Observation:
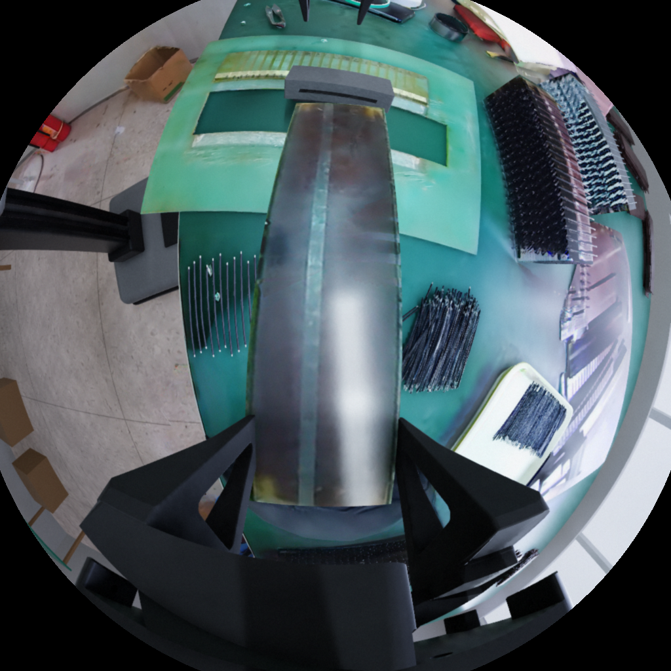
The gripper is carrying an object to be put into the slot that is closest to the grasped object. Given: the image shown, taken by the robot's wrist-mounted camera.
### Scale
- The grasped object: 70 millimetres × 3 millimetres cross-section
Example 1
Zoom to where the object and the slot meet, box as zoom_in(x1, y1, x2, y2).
zoom_in(210, 0, 610, 400)
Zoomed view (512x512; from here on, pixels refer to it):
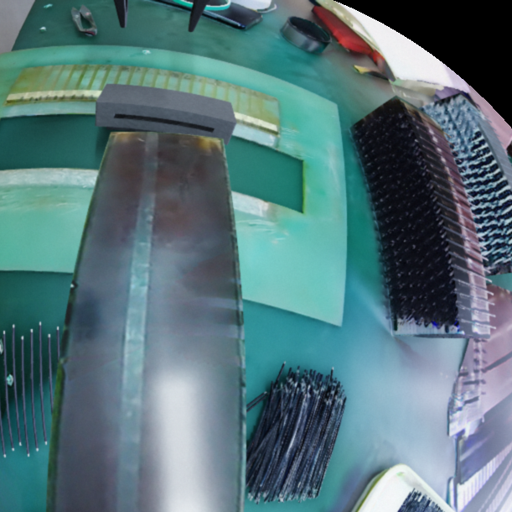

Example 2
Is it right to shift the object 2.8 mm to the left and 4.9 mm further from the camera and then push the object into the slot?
No. Turn the object 6° clockwise, as seen from its back end. Then make that move, and slide it straight in.

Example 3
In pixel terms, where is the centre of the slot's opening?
(164, 121)

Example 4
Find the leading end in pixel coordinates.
(167, 134)

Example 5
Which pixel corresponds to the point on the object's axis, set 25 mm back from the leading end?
(165, 153)

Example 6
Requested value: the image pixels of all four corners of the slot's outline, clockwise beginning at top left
(113, 113), (214, 128), (212, 132), (113, 118)

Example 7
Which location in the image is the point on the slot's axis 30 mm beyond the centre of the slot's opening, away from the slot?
(162, 138)

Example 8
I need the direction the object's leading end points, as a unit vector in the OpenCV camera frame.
[0.04, -0.99, 0.14]

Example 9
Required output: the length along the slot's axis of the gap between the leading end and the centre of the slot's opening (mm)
32.7

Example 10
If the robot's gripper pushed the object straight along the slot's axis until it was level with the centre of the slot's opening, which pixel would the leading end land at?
(168, 115)

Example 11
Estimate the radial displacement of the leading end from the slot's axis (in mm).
5.7

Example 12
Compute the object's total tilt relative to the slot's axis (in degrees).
1
